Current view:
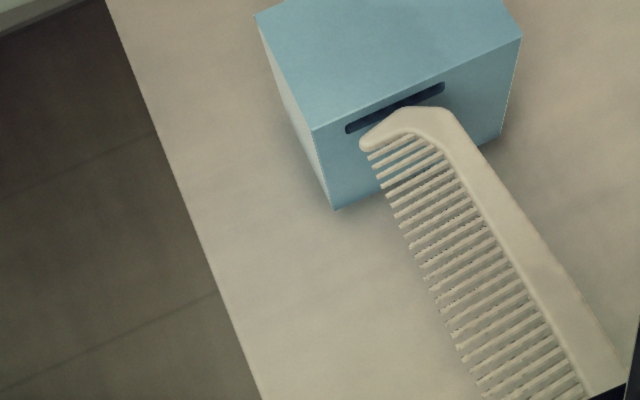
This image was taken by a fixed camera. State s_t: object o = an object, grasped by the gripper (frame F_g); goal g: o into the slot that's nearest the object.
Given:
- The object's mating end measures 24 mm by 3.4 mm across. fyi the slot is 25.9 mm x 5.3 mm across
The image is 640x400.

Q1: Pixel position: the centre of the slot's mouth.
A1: (395, 108)
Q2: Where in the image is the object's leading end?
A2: (399, 110)
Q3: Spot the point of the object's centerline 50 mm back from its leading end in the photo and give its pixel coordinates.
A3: (502, 299)
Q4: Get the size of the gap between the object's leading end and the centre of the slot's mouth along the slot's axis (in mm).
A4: 2.4 mm
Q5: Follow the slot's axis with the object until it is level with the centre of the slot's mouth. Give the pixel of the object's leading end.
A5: (394, 102)
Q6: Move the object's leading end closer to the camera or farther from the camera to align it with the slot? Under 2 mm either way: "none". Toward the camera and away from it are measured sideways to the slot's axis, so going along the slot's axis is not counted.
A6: Farther
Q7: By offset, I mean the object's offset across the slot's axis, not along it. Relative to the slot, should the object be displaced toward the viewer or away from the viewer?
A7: Away from the viewer
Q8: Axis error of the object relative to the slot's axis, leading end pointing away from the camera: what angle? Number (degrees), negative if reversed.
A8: 5.2
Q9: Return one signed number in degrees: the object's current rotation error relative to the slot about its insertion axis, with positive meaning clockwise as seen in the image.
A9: 6.0
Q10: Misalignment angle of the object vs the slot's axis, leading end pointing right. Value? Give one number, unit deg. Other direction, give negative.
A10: 0.4
